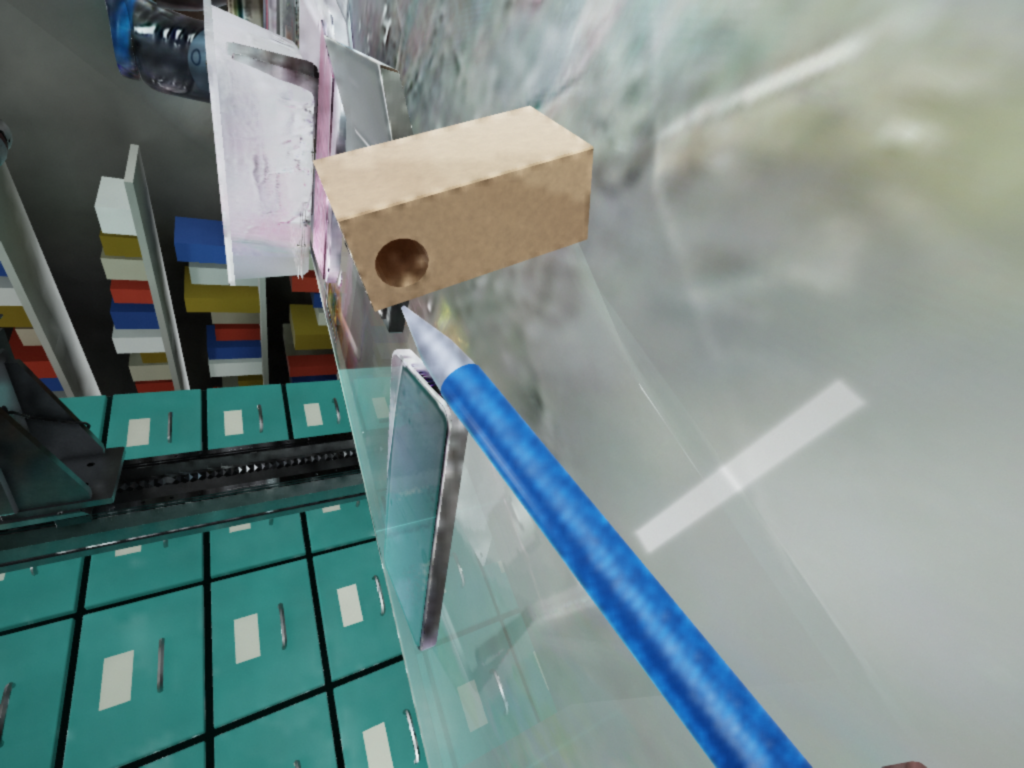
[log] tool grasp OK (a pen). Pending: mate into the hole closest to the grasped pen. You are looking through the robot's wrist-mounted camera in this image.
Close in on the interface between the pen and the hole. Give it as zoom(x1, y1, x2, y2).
zoom(240, 180, 520, 460)
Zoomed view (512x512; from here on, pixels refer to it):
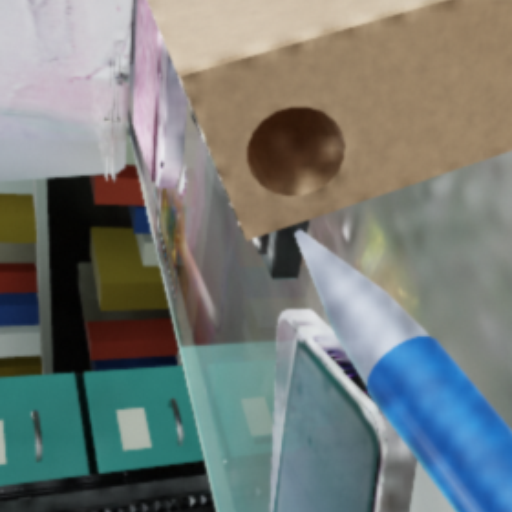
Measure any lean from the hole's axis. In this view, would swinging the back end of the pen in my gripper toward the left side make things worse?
No
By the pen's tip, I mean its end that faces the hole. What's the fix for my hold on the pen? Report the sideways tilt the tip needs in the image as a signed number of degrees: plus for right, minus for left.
9°
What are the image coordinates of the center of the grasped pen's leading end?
(298, 233)
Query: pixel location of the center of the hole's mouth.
(297, 153)
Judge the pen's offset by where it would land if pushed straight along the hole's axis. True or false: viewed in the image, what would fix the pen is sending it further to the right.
True
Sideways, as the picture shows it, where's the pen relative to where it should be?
Too far left
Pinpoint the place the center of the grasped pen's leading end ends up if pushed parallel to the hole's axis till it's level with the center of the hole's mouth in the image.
(251, 136)
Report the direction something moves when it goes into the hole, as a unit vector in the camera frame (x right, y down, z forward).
[-0.43, -0.67, 0.61]
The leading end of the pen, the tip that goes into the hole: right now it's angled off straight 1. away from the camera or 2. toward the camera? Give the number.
2
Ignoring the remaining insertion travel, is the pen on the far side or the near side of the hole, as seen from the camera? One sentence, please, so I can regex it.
It is on the near side.
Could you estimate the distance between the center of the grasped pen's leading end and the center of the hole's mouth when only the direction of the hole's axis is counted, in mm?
21.5 mm
